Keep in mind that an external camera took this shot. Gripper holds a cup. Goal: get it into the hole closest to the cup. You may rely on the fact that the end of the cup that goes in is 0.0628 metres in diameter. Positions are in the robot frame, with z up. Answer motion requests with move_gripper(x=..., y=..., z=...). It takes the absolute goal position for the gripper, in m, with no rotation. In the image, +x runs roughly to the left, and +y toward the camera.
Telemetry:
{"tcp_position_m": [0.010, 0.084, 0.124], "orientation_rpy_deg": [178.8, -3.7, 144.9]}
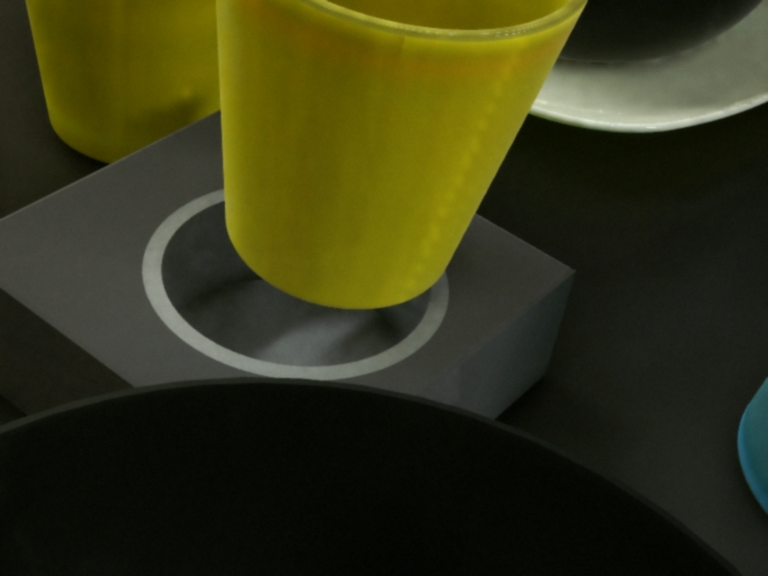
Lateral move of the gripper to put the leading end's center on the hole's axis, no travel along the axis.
move_gripper(x=0.018, y=0.097, z=0.124)
